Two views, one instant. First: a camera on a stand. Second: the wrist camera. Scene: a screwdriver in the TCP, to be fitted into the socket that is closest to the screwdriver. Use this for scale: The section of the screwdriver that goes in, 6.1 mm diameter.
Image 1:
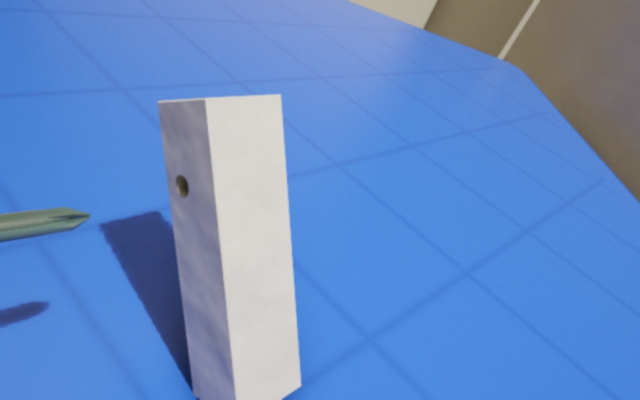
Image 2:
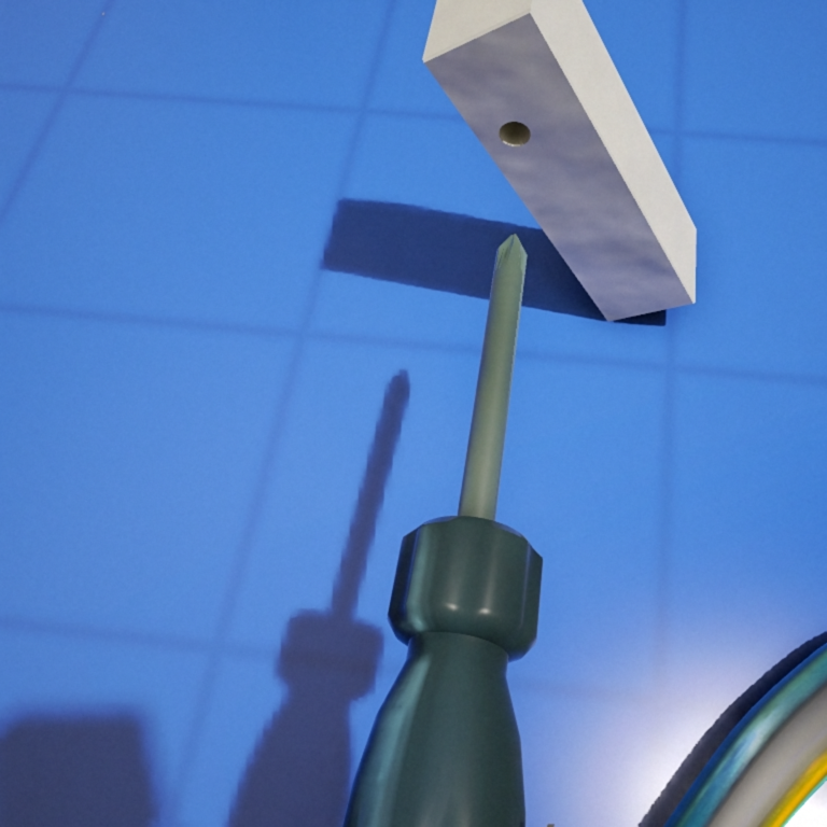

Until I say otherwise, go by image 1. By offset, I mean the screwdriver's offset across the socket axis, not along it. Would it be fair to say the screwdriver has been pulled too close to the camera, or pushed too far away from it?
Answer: pulled
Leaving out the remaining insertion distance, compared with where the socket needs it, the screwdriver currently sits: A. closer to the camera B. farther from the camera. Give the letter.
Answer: A
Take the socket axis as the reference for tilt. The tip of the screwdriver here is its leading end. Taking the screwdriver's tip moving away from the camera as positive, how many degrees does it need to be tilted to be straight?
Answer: -5°
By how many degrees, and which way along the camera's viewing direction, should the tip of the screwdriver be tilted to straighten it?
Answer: 5° toward the camera
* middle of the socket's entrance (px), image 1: [181, 186]
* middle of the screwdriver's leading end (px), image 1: [89, 215]
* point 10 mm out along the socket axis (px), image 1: [150, 192]
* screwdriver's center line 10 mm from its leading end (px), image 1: [46, 221]
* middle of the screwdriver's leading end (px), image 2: [514, 236]
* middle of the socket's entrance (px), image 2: [514, 134]
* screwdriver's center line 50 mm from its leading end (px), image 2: [486, 441]
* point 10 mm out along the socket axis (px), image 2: [509, 167]
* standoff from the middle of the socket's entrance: 28.0 mm
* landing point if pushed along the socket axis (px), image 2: [528, 138]
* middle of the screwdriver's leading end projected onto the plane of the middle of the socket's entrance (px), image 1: [187, 194]
